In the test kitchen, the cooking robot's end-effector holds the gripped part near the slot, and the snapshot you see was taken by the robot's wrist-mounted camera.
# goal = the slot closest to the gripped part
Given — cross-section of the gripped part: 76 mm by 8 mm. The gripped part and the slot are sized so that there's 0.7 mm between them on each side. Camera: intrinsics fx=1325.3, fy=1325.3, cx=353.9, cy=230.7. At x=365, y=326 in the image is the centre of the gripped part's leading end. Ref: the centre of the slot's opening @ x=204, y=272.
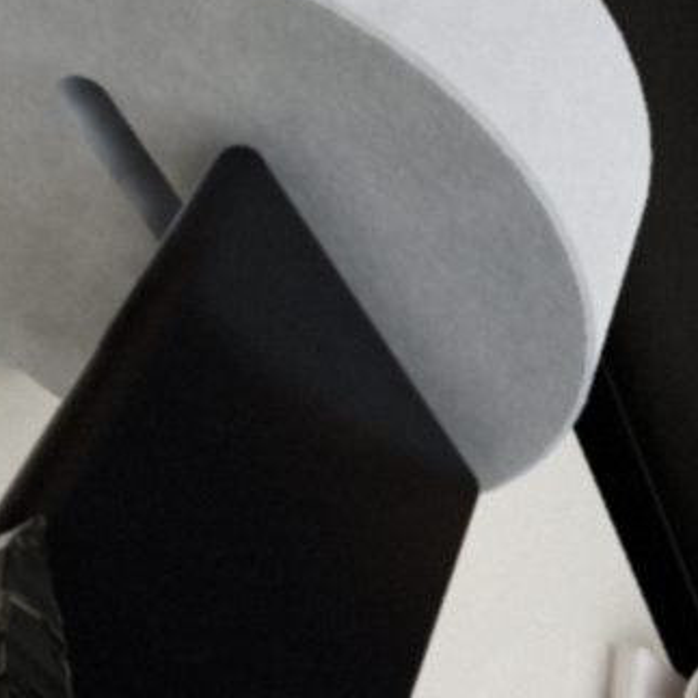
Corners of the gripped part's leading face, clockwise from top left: x=221, y=143, x=258, y=135, x=485, y=479, x=451, y=480
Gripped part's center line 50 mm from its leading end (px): x=233, y=617
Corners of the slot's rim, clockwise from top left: x=44, y=81, x=92, y=70, x=339, y=431, x=294, y=432
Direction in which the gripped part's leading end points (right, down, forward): [0.33, -0.68, 0.65]
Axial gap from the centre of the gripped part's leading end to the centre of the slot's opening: 2.2 mm
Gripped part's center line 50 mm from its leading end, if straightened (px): x=229, y=617
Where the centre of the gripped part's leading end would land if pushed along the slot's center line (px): x=370, y=315

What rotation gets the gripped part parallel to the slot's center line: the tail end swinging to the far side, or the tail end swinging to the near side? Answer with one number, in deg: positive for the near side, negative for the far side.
-0.5

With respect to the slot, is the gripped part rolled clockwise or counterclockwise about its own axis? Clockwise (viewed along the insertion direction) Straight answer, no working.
Counterclockwise

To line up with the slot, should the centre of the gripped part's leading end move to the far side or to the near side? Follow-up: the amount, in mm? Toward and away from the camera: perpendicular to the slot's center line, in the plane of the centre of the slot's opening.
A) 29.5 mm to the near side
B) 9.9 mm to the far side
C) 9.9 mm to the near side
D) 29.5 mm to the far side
B

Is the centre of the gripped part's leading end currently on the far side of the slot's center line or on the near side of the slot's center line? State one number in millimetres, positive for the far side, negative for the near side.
-9.9
